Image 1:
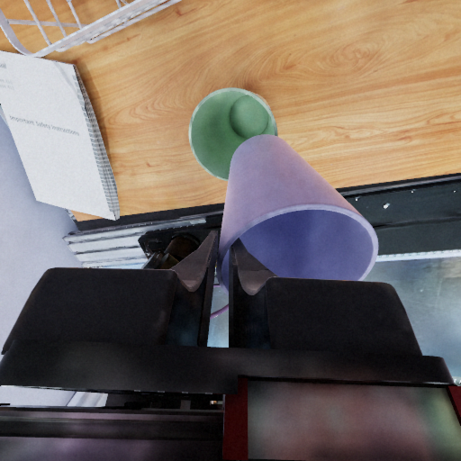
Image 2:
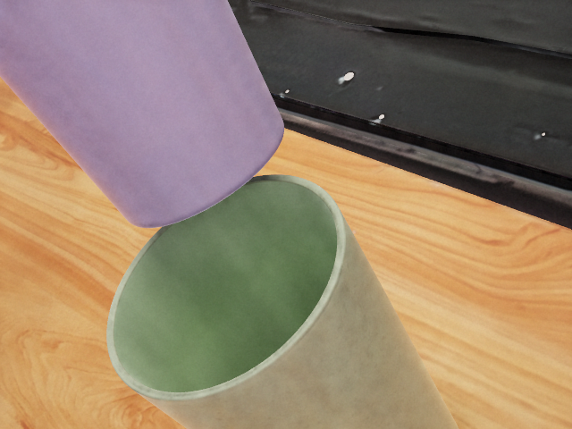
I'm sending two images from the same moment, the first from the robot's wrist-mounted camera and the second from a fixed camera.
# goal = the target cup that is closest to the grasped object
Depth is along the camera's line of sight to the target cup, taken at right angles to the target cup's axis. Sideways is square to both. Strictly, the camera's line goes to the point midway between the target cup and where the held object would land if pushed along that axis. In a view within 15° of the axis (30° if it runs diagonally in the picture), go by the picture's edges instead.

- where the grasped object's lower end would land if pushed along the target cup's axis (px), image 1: [263, 161]
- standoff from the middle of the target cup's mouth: 13 mm
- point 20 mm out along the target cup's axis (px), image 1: [227, 145]
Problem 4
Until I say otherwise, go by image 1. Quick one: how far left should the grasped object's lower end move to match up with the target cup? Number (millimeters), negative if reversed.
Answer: 37
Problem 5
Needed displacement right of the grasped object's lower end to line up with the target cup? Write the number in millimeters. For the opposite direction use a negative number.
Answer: -37
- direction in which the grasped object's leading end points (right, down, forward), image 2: [0.49, 0.77, 0.41]
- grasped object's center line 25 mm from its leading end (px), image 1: [266, 178]
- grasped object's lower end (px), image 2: [207, 172]
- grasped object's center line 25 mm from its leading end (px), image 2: [167, 112]
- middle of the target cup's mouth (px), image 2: [221, 280]
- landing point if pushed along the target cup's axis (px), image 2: [226, 196]
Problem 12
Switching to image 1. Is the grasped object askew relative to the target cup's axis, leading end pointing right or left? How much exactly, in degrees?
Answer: 15.3° left
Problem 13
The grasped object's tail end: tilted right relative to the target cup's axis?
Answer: yes
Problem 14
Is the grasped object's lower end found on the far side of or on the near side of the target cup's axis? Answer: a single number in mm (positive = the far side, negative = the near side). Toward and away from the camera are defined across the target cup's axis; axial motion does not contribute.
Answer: 5
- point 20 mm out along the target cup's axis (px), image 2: [187, 242]
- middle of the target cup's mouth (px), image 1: [231, 139]
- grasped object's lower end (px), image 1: [262, 165]
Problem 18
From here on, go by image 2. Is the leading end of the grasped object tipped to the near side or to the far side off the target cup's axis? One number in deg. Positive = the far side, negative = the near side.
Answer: -14.0
